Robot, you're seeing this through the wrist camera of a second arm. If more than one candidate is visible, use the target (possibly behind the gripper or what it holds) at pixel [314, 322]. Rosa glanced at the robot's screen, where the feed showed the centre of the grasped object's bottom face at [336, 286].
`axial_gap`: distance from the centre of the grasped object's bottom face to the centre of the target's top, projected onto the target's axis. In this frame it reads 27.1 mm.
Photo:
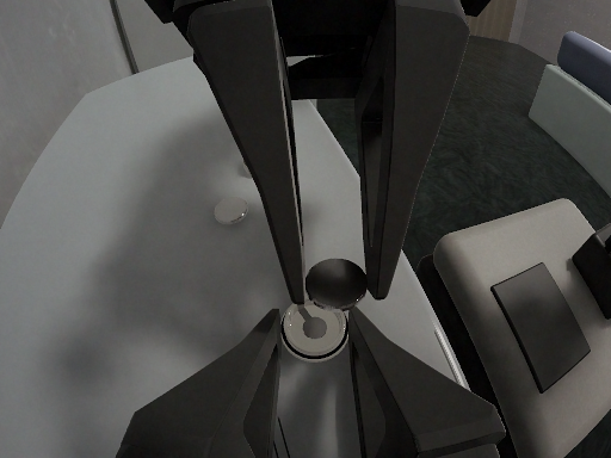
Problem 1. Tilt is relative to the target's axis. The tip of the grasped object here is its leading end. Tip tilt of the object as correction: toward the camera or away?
As correction, the tip should be tilted 8° away from the camera.

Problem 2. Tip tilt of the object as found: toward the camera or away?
As found, the tip is tilted 8° toward the camera.

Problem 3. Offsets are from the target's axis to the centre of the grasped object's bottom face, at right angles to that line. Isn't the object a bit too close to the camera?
No
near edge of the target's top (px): [313, 352]
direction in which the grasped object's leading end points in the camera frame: [0.05, 0.72, 0.69]
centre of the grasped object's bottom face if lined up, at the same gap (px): [312, 293]
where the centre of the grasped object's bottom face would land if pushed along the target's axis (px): [333, 317]
